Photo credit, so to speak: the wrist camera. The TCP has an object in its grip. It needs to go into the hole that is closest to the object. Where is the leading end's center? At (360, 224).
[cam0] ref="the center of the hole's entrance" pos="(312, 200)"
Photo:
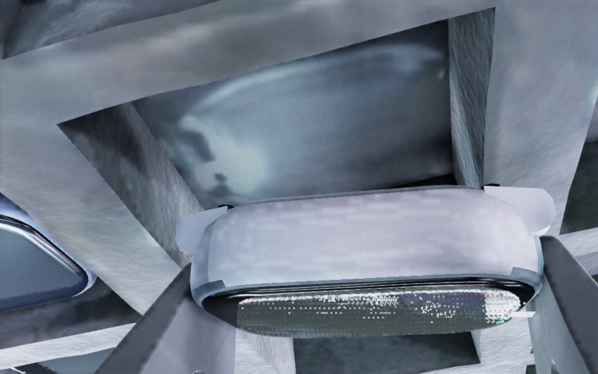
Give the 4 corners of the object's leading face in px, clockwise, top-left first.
(203, 194), (511, 168), (479, 248), (263, 260)

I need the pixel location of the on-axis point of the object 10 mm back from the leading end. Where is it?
(363, 289)

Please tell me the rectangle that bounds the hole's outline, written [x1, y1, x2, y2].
[50, 2, 496, 306]

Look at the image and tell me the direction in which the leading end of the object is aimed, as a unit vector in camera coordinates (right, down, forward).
[0.00, -0.91, 0.41]

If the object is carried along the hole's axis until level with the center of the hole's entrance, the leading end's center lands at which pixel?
(351, 181)

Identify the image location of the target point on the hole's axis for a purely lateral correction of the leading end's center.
(318, 243)

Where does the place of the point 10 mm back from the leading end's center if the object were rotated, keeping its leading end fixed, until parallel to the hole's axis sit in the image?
(371, 283)

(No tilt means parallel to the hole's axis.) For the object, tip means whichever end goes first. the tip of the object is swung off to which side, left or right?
right

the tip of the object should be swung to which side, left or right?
left

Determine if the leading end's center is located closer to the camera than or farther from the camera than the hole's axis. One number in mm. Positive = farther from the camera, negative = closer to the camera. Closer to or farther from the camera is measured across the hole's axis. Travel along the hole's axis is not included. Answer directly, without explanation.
-3.3

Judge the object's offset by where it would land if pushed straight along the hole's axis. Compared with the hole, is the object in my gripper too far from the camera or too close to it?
It's too close to the camera.

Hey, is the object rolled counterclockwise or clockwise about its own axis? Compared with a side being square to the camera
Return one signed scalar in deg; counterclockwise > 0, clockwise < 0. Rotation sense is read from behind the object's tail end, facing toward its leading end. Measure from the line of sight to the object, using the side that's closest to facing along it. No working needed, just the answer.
4

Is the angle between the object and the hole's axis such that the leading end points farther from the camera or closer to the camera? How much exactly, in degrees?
closer, 14 degrees

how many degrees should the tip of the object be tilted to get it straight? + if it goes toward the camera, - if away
-14°
